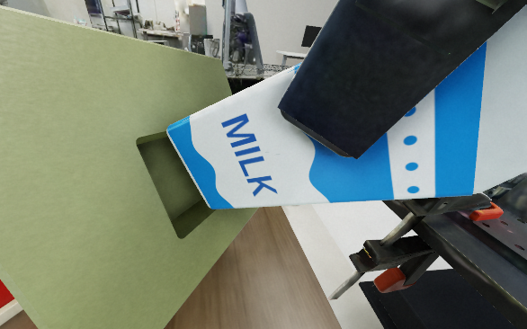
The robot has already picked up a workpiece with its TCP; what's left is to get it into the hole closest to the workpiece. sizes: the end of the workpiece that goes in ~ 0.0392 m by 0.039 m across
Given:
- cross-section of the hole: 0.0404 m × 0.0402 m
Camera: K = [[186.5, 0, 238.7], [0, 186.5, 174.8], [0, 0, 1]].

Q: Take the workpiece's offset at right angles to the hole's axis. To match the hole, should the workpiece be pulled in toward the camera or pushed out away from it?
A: Pulled in
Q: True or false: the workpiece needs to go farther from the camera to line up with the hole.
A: False
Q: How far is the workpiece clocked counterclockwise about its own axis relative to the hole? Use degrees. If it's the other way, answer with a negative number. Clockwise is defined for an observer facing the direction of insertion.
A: 10
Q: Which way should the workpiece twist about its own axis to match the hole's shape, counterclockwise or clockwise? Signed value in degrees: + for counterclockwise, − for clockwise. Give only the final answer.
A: -10
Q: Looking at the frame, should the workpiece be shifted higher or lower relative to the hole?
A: Lower
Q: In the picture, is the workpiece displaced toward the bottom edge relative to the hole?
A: No
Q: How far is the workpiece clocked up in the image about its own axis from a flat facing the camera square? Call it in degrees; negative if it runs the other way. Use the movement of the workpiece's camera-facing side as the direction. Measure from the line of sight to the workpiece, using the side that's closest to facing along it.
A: -16
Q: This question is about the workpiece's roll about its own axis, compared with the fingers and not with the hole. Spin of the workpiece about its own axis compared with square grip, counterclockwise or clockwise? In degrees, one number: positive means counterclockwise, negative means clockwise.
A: 4
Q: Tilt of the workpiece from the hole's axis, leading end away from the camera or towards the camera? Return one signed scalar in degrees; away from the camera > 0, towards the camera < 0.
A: -1
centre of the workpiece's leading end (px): [211, 153]
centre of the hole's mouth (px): [195, 173]
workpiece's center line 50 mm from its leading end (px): [323, 122]
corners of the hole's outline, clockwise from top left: [131, 138], [207, 121], [233, 194], [180, 241]
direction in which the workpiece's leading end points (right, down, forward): [-0.83, 0.14, 0.54]
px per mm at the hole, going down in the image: 2.3
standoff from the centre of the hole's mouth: 1.7 mm
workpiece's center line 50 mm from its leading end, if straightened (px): [323, 121]
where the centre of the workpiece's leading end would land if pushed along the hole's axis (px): [208, 154]
